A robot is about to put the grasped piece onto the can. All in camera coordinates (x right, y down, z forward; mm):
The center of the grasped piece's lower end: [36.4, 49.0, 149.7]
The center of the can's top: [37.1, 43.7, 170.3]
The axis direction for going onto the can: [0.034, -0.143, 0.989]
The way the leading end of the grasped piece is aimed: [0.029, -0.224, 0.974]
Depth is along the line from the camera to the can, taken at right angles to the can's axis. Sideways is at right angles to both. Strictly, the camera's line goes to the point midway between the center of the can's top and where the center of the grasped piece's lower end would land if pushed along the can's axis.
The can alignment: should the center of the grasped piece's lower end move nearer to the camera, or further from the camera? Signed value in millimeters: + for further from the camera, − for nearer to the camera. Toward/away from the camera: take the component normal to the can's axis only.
-2

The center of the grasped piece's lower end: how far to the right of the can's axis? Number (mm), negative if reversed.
-1

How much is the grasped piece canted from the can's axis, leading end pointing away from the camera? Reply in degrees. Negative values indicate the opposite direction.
-4
